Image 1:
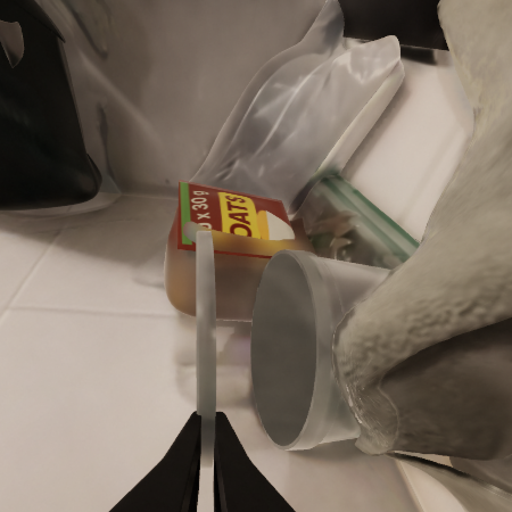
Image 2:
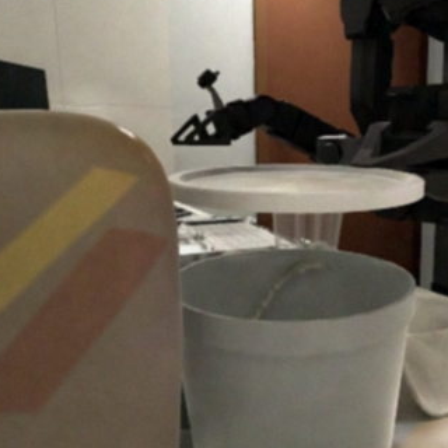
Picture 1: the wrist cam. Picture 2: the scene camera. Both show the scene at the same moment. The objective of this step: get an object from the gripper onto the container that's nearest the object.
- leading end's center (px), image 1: (208, 346)
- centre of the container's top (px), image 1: (273, 347)
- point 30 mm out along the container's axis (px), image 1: (223, 346)
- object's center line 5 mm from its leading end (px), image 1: (199, 346)
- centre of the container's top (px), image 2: (290, 275)
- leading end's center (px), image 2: (295, 188)
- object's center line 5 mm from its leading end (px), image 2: (295, 178)
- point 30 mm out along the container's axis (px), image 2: (290, 211)
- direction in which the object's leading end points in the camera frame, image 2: [0.00, 0.98, 0.20]
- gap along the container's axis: 39.8 mm
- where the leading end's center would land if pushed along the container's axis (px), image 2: (295, 269)
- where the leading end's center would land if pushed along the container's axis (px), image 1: (279, 347)
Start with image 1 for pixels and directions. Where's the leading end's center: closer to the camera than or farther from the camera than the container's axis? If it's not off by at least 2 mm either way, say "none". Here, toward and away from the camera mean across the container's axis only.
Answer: closer
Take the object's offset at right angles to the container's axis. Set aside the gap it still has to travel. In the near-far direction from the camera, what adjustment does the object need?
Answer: Move it farther from the camera.
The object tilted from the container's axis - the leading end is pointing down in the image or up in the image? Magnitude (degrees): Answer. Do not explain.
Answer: 1 deg up
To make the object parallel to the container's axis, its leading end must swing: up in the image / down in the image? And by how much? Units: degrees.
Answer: 1 deg down
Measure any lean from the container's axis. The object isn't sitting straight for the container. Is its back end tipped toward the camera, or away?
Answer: Away
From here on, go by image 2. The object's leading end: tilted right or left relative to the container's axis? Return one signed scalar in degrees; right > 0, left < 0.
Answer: -1
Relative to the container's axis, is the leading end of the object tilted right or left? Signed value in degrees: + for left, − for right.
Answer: 1
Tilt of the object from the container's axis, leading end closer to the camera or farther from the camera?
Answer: farther
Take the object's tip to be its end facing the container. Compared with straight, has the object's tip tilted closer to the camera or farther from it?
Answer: Farther from the camera.
